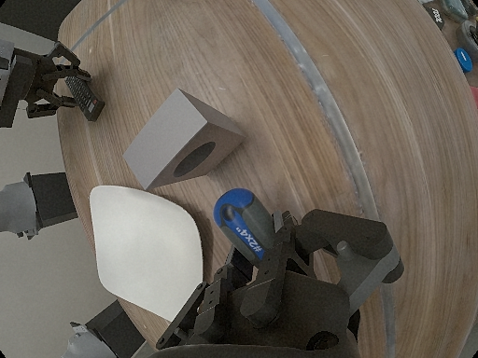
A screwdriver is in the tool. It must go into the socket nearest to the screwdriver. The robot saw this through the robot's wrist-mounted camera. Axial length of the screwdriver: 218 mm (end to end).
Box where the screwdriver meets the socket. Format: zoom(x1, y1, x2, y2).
zoom(130, 90, 310, 270)
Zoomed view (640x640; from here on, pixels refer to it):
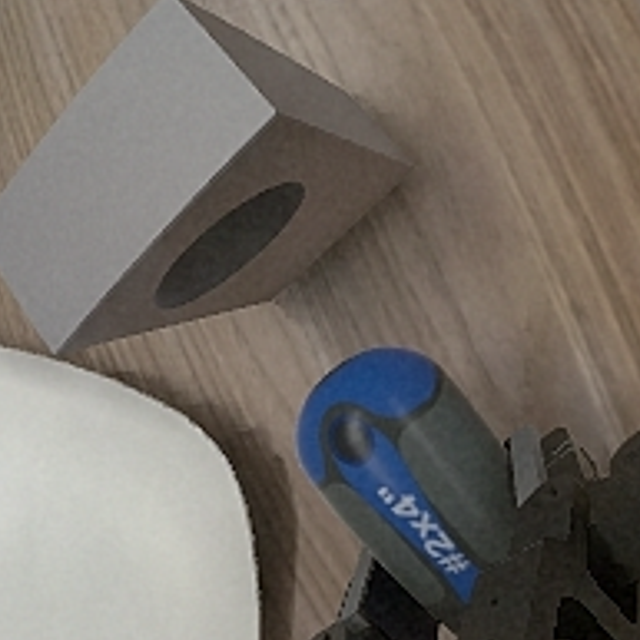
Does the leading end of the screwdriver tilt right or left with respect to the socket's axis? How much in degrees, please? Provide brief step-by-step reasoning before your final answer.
Leading end at (332,369)
50 mm back along its center line: (476,548)
If it were straight, that would be at (480,543)
The difference has a component of 5.5 px left
At about 4.58 px/mm, that's 5.5 / 4.58 = 1.2 mm
Its back end leans asin(1.2 / 50) = 1° that way, so its leading end points right
Final answer: Right, 1°
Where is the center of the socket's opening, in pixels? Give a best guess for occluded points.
(230,247)
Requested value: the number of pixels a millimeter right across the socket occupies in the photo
4.4
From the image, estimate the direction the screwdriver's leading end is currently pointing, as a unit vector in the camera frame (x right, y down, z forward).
[-0.62, -0.77, 0.11]
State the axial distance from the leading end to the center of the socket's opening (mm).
36.2 mm
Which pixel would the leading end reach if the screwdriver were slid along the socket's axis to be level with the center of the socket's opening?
(230,243)
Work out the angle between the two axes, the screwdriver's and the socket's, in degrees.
2°
